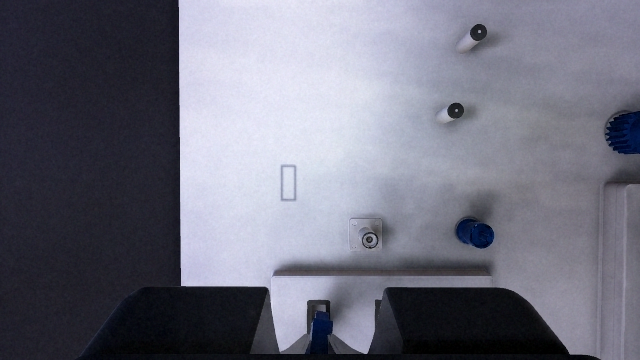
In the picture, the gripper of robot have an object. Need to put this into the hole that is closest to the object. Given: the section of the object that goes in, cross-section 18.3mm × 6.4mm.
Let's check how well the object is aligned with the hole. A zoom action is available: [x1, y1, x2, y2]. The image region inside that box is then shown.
[260, 260, 360, 360]
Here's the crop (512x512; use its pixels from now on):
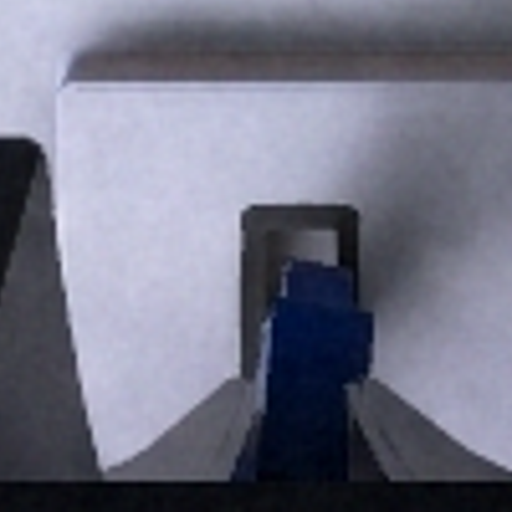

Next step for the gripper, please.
Tilt the object's rear end 5 degrees nearer to the camera, pivoting on its leading end. Twist it 10 degrees anticlockwise, as seen from its rear end. Move the object 0.6 mm further from the camera. Then guide it straight in.

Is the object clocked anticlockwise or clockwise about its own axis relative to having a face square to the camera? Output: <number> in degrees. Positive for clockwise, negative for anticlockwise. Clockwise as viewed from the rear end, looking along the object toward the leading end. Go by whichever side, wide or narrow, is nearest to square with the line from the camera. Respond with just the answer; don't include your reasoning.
10

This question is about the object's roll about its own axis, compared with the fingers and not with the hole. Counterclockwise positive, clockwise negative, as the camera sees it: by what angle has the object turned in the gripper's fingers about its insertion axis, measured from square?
-10°

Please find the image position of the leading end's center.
[303, 349]

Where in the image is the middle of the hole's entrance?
[299, 322]

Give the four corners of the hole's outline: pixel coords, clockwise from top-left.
[263, 228], [337, 228], [335, 416], [262, 416]

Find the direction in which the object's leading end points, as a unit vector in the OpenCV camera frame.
[0.00, -0.12, 0.99]

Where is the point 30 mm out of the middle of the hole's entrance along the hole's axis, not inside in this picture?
[300, 488]

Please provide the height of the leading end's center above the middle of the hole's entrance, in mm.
7.1

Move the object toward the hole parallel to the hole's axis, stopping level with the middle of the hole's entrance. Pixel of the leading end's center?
[302, 316]
